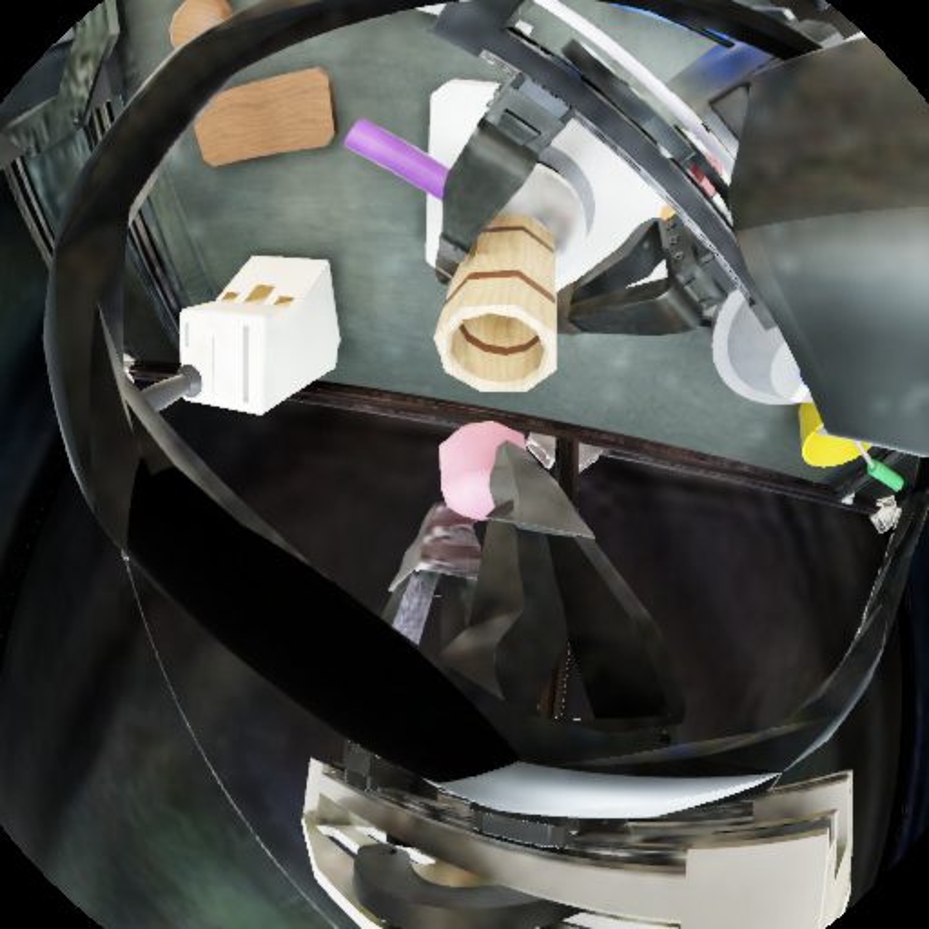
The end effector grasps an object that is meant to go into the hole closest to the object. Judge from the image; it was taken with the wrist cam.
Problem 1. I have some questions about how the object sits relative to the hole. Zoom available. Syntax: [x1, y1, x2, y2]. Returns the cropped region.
[340, 190, 660, 510]
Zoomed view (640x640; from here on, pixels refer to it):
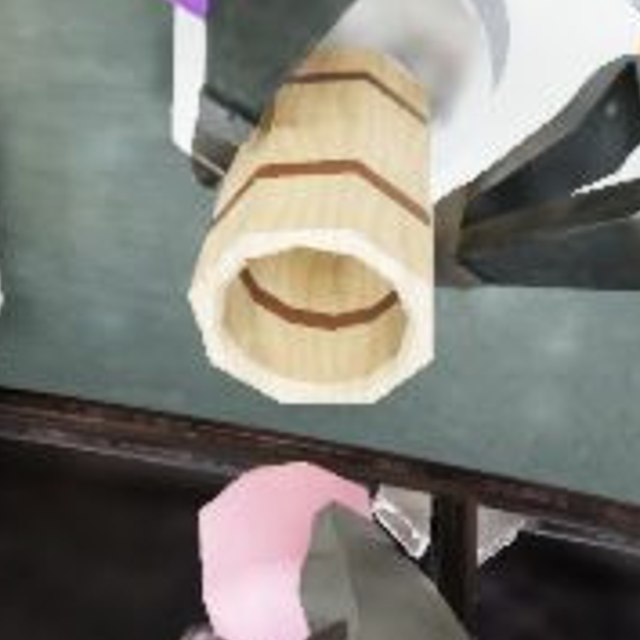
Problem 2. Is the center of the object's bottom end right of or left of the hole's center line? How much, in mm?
0.5 mm left
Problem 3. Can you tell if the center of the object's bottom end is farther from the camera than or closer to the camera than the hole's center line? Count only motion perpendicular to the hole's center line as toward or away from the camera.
Farther
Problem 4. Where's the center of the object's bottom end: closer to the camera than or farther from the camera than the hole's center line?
Farther
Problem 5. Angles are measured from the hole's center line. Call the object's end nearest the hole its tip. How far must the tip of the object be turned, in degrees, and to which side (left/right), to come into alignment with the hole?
13 degrees, right
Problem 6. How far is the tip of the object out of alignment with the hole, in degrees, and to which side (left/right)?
13 degrees, left
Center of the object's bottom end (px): (283, 499)
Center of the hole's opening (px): (313, 327)
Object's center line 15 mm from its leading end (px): (292, 576)
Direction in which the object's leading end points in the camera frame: [-0.07, -0.83, 0.55]
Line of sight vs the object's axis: 54 degrees
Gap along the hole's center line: 29.4 mm
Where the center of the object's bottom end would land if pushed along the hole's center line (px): (303, 372)
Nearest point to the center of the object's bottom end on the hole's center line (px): (293, 456)
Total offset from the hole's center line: 12.0 mm
